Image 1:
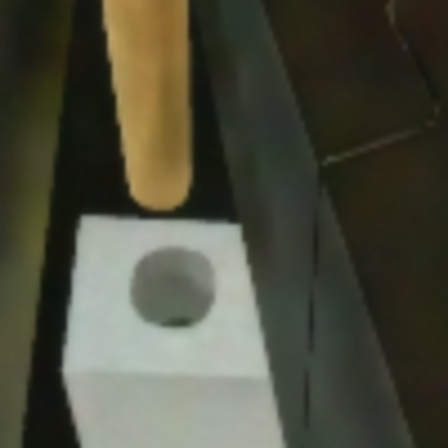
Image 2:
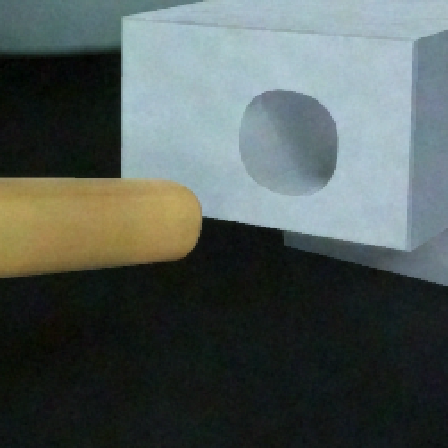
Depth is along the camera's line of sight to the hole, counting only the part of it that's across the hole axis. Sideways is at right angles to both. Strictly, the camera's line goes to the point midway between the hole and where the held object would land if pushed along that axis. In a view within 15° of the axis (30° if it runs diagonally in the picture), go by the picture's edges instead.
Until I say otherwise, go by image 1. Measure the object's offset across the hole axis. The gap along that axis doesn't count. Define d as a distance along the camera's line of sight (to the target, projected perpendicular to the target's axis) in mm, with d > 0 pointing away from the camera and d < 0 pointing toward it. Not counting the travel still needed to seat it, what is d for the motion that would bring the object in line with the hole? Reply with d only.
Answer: -3
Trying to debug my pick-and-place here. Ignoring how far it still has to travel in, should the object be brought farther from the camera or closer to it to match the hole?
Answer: Closer
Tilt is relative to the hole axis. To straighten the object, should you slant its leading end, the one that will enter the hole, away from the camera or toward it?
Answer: toward
